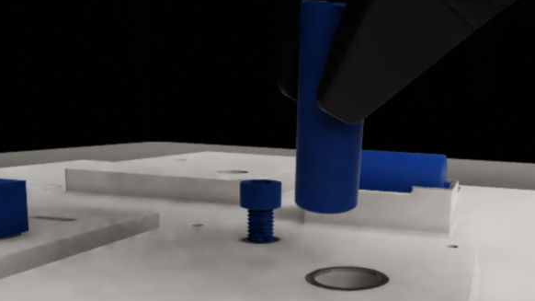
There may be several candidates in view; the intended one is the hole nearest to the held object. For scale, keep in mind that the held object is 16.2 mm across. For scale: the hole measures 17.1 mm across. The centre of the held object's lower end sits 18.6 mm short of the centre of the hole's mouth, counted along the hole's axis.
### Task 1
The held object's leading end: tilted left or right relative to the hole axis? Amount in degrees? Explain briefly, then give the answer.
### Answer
Leading end at [326, 203]
30 mm back along its center line: [332, 86]
If it were straight, that would be at [329, 85]
The difference has a component of 3.5 px right
At about 4.11 px/mm, that's 3.5 / 4.11 = 0.9 mm
Its tail end leans asin(0.9 / 30) = 2° that way, so its leading end points left
Final answer: Left, 2°

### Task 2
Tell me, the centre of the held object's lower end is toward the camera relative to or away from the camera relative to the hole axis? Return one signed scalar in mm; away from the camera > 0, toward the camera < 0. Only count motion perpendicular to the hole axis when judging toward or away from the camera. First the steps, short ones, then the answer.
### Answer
Leading end at [326, 203], hole at [347, 277]
Gap along the axis ≈ 18.6 mm
Pushed straight in, it lands at [324, 272]
Its miss has a component of 4.6 px away from the camera
Scale that way ≈ 1.11 px/mm
Offset = 4.6 / 1.11 = 4.1 mm
Final answer: 4.1

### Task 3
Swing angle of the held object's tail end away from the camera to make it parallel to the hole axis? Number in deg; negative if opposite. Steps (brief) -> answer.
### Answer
If it were straight, the held object would be seen about 81° from end-on
It's seen about 70° from end-on
Its tail end leans 81 - 70 = 11° toward the camera, so its leading end points away from the camera
Final answer: 11
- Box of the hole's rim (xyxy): [314, 268, 381, 287]
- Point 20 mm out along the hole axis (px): [350, 201]
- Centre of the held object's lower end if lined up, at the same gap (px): [350, 206]
